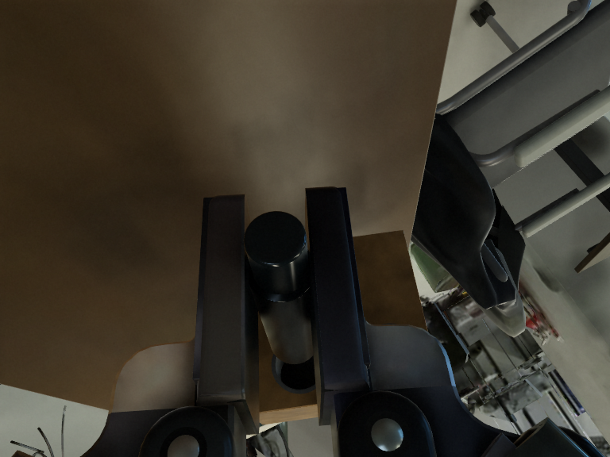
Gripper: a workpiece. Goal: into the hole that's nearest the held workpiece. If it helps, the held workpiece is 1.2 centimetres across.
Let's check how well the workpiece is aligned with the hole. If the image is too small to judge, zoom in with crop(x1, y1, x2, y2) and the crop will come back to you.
crop(220, 280, 380, 440)
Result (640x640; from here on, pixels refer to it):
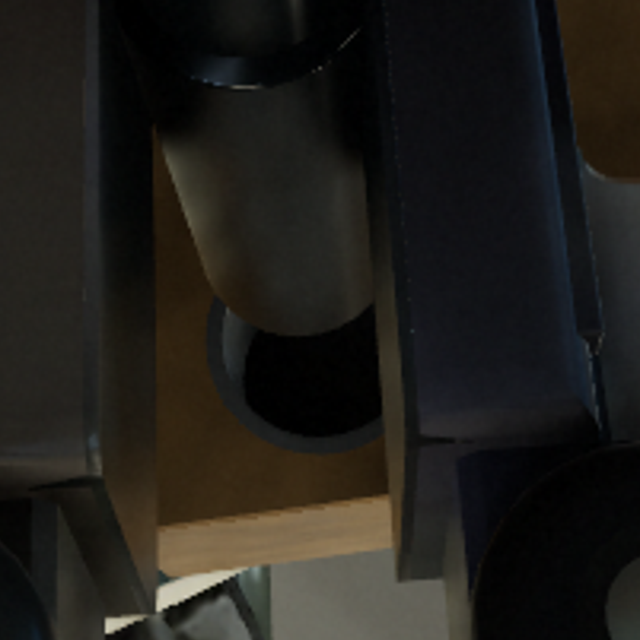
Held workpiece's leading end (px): (299, 239)
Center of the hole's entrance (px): (320, 335)
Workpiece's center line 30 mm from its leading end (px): (264, 62)
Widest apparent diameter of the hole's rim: 200 px
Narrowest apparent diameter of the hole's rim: 195 px
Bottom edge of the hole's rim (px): (320, 437)
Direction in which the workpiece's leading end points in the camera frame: [0.04, 0.48, 0.88]
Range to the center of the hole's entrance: 14.3 cm
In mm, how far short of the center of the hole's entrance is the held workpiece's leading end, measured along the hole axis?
Can't tell exactly from nearly end-on: about 4 to 20 mm. A side view would settle it.
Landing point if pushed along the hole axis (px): (318, 304)
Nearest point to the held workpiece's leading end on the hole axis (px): (301, 273)
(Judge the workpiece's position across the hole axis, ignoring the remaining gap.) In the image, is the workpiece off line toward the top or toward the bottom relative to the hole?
Toward the top
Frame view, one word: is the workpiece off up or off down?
up
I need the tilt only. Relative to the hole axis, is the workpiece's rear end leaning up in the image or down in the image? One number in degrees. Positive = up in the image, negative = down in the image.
1.5
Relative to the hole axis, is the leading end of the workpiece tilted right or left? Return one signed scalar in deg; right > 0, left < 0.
-1.3
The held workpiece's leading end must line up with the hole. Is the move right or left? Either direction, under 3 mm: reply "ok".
ok
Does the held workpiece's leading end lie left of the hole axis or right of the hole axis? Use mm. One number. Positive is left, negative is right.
0.1
